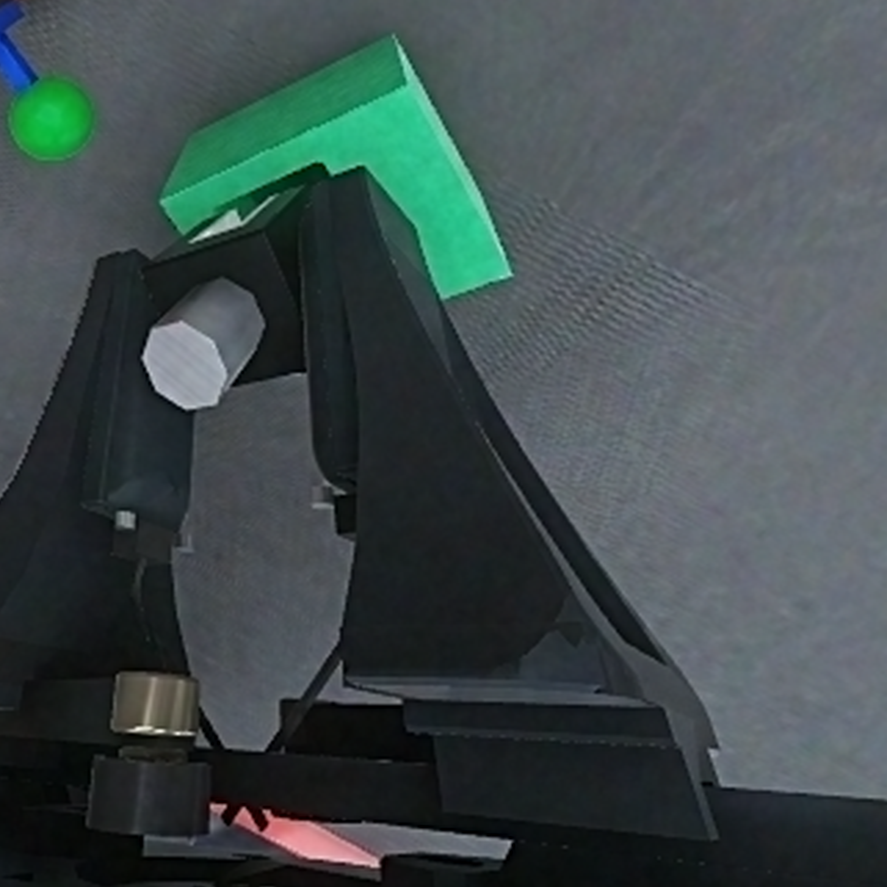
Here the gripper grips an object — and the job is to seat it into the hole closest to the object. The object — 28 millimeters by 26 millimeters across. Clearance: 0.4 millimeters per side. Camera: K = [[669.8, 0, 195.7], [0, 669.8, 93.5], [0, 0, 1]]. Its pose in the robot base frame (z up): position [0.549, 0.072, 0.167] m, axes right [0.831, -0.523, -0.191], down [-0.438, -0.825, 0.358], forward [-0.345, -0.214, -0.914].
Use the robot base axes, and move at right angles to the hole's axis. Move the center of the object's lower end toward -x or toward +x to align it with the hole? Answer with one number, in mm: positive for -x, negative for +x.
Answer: -2.5
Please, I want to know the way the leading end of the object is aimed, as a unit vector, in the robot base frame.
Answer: [0.11, -0.29, -0.95]
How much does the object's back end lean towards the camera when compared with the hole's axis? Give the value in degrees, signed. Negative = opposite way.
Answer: 10
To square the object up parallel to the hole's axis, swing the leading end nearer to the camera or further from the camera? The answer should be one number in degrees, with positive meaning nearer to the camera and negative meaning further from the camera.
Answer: 10
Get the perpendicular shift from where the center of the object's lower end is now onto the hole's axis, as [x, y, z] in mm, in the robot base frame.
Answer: [2.5, -0.9, 0.0]
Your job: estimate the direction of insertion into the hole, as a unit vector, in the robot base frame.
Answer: [0.00, 0.00, -1.00]
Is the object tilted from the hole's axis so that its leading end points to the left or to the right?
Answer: right
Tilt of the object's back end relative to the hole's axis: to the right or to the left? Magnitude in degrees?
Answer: left, 15 degrees
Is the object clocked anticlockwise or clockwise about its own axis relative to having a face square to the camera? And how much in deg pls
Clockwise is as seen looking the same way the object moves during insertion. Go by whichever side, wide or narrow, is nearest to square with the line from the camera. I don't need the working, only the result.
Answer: clockwise, 28 degrees
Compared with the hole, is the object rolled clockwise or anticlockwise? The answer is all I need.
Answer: clockwise
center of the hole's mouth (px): (293, 231)
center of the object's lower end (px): (278, 256)
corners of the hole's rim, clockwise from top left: (210, 209), (321, 159), (378, 254), (268, 297)
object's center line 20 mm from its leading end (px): (245, 294)
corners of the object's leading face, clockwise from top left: (202, 219), (311, 181), (362, 296), (248, 325)
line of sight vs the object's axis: 29 degrees
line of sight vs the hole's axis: 33 degrees
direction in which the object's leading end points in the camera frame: [0.43, -0.15, 0.89]
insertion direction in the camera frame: [0.19, -0.36, 0.91]
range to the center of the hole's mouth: 15.9 cm
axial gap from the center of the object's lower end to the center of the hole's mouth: 9.4 mm
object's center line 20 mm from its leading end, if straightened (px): (270, 317)
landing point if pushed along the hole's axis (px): (281, 232)
